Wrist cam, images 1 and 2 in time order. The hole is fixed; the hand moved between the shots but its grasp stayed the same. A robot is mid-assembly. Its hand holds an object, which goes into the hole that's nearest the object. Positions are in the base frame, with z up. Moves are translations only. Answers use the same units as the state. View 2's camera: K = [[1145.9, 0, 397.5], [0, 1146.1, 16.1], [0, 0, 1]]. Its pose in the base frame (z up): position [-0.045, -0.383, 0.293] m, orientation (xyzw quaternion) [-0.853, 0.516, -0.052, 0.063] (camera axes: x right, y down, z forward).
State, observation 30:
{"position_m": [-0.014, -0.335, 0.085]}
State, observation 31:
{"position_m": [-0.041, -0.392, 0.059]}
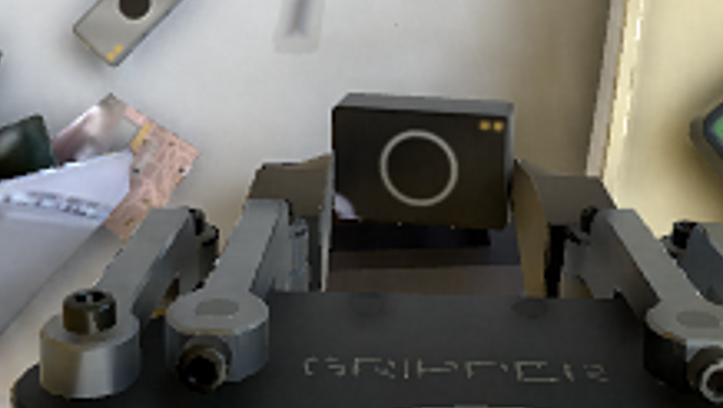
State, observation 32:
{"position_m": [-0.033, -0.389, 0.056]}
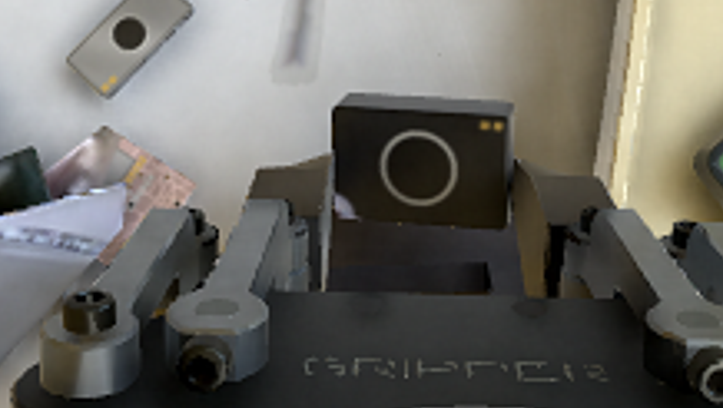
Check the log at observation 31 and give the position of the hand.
[-0.041, -0.392, 0.059]

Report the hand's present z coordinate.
0.056 m

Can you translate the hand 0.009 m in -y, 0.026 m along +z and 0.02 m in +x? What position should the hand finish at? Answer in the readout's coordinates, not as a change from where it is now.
[-0.013, -0.398, 0.082]
